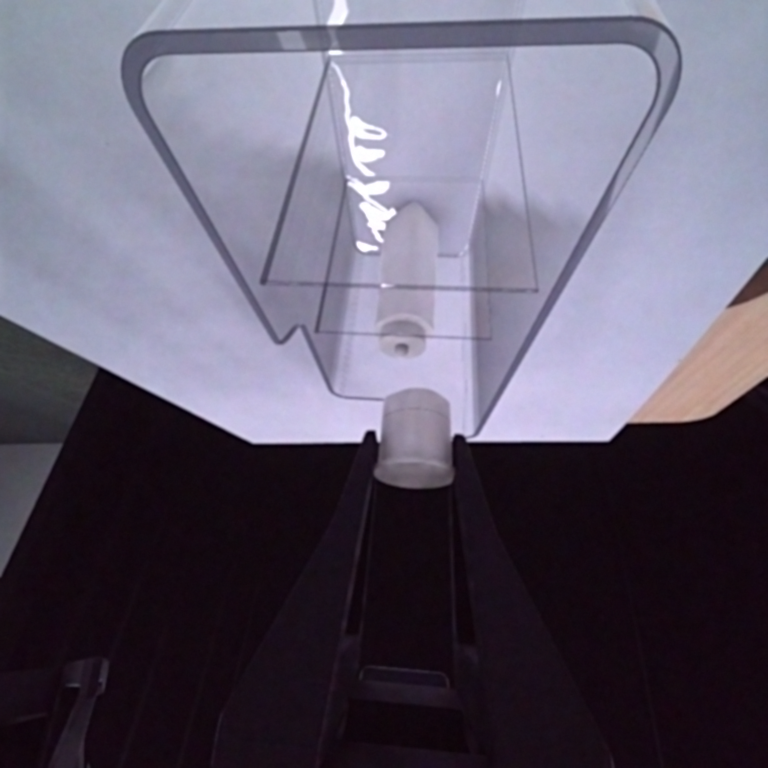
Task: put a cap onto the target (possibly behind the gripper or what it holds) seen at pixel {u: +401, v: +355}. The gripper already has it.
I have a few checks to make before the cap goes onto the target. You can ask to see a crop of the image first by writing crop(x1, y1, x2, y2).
crop(310, 270, 530, 490)
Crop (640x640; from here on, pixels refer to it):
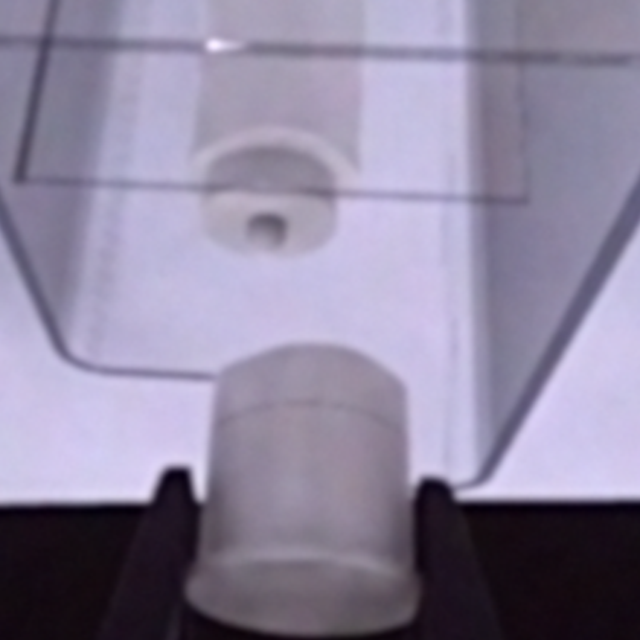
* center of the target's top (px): (265, 248)
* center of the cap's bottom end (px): (309, 393)
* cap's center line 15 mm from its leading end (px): (306, 506)
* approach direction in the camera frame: [0.08, -0.90, 0.43]
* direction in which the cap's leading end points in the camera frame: [0.07, -0.85, 0.53]
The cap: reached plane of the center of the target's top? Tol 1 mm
no
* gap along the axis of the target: 22 mm
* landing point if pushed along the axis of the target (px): (316, 243)
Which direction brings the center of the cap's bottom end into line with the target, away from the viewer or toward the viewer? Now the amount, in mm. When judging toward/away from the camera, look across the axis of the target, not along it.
2 mm away
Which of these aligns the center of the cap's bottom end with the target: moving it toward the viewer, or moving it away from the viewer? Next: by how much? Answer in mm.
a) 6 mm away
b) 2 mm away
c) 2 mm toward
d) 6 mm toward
b
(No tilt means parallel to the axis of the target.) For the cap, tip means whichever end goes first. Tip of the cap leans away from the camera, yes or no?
Yes
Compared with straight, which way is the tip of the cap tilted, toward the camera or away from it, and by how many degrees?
Away from the camera, 6°
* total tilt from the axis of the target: 6°
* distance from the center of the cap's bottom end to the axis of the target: 7 mm
